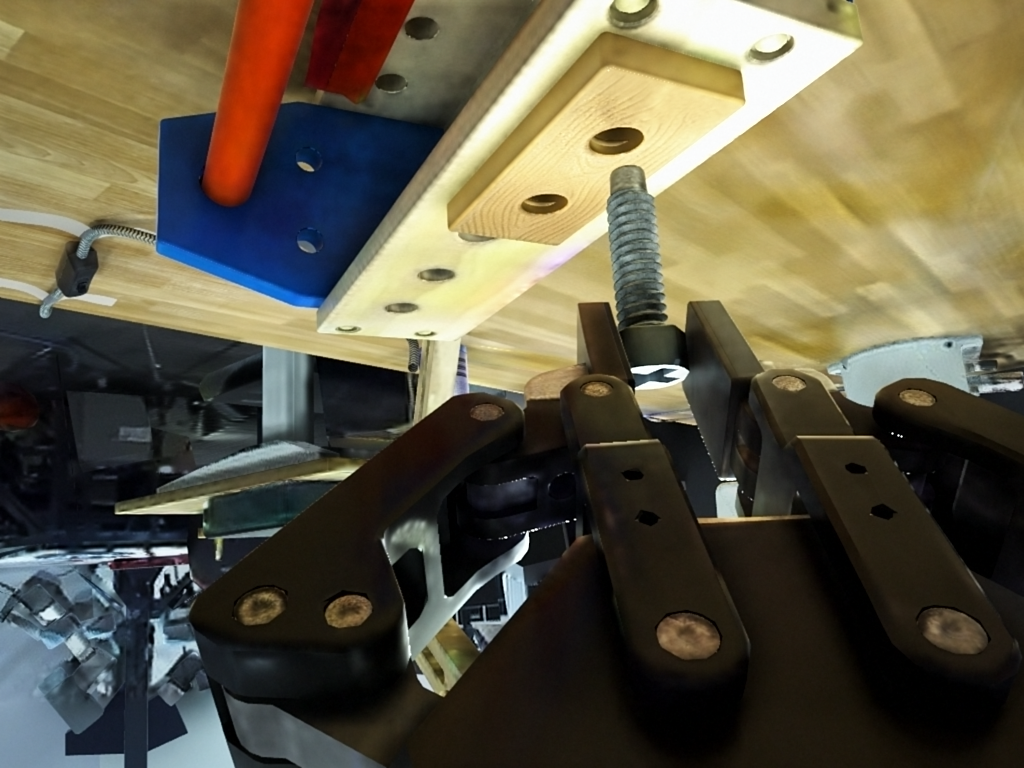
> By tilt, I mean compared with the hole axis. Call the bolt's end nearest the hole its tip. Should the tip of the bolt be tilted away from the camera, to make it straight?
No
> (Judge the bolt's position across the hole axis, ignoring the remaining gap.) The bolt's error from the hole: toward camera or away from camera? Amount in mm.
Toward camera, 6 mm.
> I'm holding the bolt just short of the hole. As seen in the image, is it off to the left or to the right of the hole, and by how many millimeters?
To the right, 2 mm
